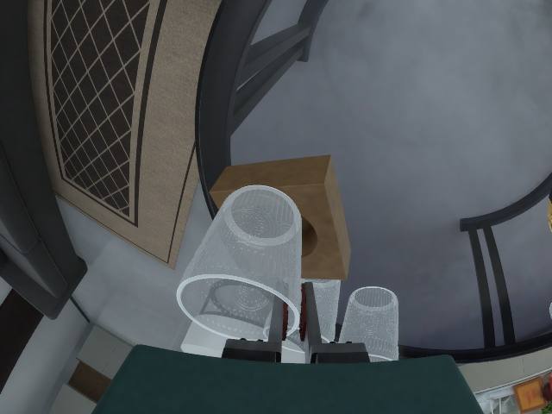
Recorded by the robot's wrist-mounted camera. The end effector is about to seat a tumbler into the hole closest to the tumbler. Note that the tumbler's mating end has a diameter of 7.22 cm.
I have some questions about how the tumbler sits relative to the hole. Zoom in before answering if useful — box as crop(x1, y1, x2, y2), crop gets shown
crop(100, 110, 370, 380)
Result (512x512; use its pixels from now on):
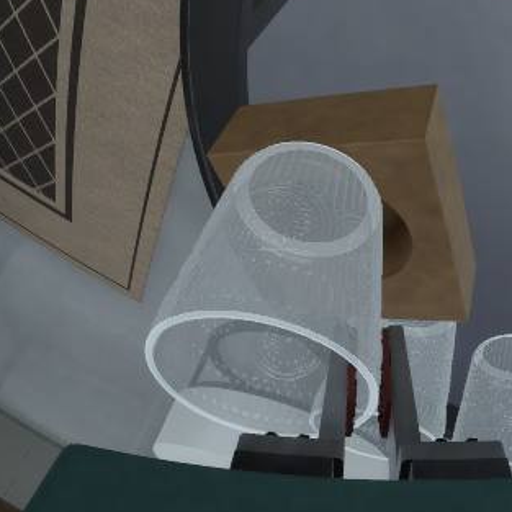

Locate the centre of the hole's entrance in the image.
(338, 235)

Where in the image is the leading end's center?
(307, 199)

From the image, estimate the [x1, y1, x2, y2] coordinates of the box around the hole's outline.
[268, 180, 412, 282]

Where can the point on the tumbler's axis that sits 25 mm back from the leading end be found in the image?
(296, 237)

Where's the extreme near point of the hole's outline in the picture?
(360, 188)

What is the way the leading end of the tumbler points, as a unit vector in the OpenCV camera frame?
[0.13, -0.62, 0.78]

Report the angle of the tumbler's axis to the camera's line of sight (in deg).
41

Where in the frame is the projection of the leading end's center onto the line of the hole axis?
(336, 243)

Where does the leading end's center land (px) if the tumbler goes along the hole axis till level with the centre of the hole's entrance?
(310, 191)

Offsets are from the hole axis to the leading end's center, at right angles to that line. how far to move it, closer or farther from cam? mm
farther, 22.1 mm

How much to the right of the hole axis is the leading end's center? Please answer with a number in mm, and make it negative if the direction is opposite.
-20.0

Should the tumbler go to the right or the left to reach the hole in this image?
The right

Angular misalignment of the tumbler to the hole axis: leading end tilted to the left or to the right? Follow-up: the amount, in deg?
7° left

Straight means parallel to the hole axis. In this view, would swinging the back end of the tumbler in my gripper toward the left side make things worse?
No

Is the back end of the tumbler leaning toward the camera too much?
Yes

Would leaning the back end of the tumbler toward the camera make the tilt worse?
Yes
